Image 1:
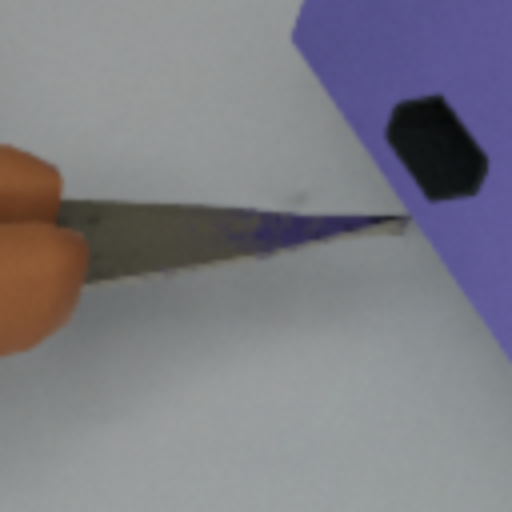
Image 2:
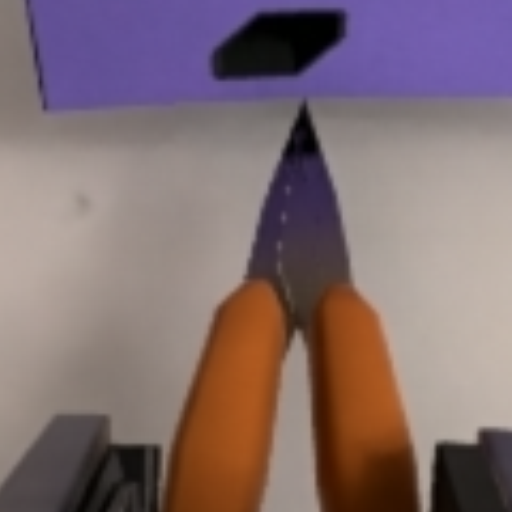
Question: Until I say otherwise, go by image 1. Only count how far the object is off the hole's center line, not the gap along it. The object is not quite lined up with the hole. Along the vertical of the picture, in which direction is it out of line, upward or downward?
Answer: Downward
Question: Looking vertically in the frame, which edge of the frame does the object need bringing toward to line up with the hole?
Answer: The top edge
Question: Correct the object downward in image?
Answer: No
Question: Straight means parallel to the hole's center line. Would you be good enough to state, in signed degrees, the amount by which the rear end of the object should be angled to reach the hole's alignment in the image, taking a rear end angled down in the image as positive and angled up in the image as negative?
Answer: +4°
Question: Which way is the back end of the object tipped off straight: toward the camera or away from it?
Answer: The back end is tipped away from the camera.
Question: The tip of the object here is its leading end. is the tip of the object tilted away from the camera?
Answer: no
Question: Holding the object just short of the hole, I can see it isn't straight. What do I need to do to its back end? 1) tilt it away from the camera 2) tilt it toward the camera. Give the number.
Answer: 2
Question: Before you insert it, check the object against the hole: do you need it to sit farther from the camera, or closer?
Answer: Closer
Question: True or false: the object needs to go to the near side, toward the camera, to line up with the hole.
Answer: True
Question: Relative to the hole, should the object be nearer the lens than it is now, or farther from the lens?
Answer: Nearer
